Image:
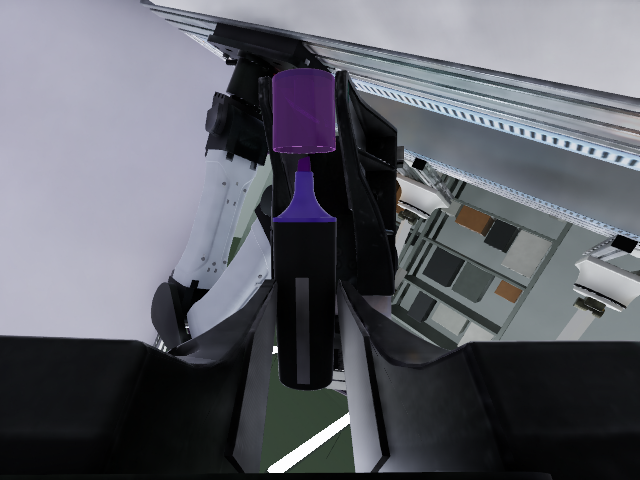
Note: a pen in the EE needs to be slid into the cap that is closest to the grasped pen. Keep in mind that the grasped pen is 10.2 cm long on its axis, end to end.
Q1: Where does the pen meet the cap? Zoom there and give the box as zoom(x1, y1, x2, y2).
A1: zoom(280, 140, 380, 240)
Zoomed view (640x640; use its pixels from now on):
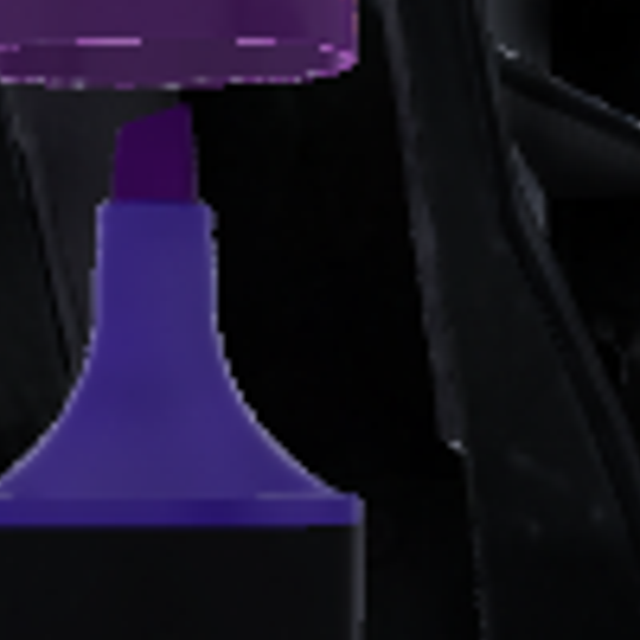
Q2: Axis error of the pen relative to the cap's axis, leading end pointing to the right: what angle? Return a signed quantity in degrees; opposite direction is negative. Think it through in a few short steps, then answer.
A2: Leading end at [155, 105]
30 mm back along its center line: [159, 556]
If it were straight, that would be at [159, 556]
The difference has a component of 0.3 px to the left
At about 14.79 px/mm, that's 0.3 / 14.79 = 0.0 mm
Its rear end leans asin(0.0 / 30) = 0° that way
=> 0
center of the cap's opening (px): [155, 63]
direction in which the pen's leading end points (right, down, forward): [0.00, -1.00, -0.09]
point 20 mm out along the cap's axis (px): [158, 363]
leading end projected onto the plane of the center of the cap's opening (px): [155, 59]
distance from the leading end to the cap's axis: 1.5 mm
